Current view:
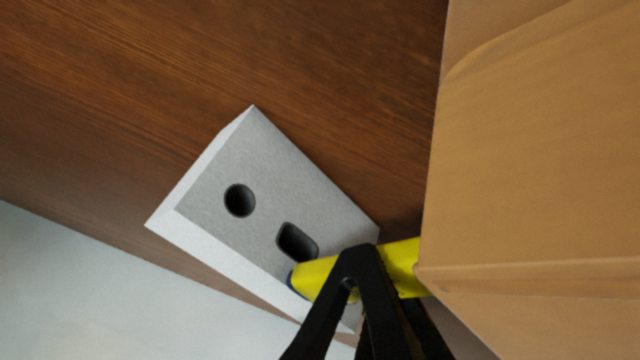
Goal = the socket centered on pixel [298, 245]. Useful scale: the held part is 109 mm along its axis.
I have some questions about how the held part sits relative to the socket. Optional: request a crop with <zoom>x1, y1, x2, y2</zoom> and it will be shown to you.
<zoom>210, 120, 450, 360</zoom>
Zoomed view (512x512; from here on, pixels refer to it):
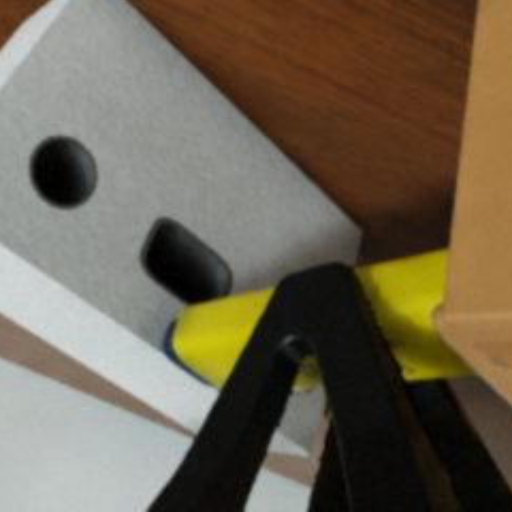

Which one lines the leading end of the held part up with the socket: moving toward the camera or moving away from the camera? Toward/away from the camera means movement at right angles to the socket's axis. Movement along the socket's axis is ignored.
Away

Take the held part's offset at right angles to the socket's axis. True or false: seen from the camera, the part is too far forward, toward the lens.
True

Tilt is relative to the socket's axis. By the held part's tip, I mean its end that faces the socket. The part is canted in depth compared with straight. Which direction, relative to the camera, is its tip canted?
Toward the camera

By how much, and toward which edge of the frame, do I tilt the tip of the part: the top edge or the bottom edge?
4.0° toward the top edge

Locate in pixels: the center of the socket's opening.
(189,268)

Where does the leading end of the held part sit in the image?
(189,354)

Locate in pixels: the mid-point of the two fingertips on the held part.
(357,317)

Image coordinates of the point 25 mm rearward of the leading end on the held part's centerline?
(274,341)

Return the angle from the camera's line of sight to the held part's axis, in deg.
44.8

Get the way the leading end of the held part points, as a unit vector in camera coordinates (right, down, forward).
[-0.74, 0.32, 0.59]

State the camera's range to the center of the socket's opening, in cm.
16.1 cm

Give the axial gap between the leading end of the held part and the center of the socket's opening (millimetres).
4.6

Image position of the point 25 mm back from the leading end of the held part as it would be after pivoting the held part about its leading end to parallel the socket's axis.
(268,351)

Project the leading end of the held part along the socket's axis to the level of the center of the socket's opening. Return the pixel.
(176,354)
